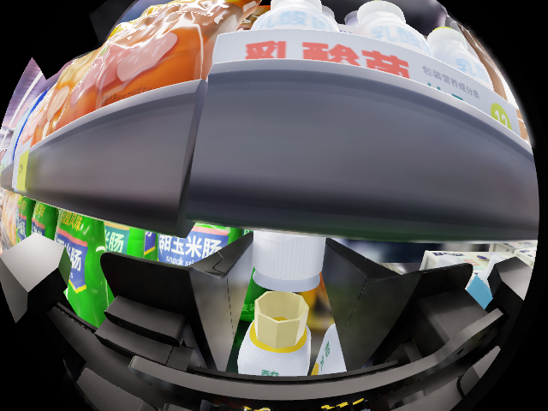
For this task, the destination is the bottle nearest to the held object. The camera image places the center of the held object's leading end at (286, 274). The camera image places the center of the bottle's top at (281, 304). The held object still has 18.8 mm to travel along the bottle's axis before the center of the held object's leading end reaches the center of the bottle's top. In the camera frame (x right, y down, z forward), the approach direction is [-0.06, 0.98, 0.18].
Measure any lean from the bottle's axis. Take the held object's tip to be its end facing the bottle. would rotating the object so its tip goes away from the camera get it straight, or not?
yes
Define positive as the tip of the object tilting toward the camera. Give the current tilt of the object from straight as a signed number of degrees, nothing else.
4
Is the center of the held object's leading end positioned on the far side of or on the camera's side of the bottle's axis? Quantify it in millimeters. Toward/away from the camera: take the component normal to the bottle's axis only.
Far side, 3.4 mm
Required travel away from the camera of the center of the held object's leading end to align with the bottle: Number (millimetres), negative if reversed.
-3.4
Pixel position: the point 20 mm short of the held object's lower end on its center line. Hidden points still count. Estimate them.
(289, 240)
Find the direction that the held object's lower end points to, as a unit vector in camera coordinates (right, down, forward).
[-0.05, 0.99, 0.11]
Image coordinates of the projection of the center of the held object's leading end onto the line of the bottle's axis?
(284, 277)
